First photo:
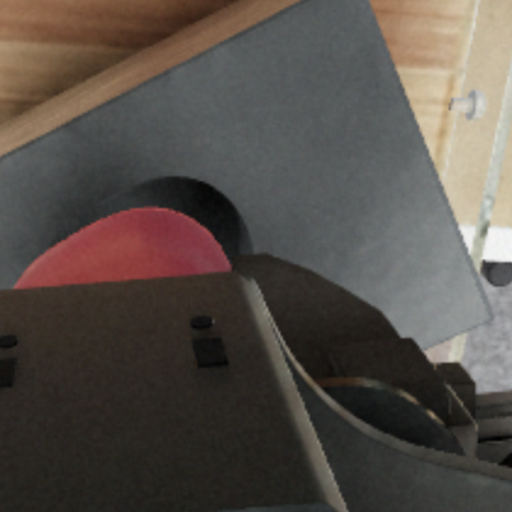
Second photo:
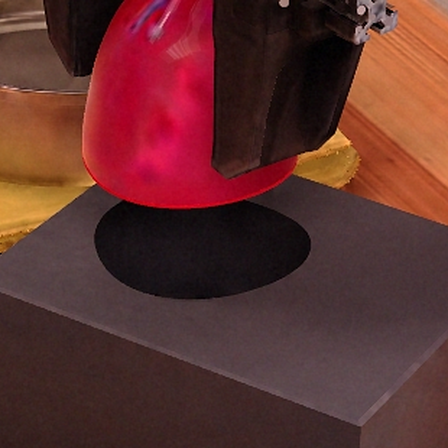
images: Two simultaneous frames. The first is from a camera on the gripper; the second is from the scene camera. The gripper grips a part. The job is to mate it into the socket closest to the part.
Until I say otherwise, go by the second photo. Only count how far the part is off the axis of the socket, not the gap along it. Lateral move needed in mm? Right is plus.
3 mm
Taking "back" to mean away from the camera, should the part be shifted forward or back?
forward
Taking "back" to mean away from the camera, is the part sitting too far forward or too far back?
too far back
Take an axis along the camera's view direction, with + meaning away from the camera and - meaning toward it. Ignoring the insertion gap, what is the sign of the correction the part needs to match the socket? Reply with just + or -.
-
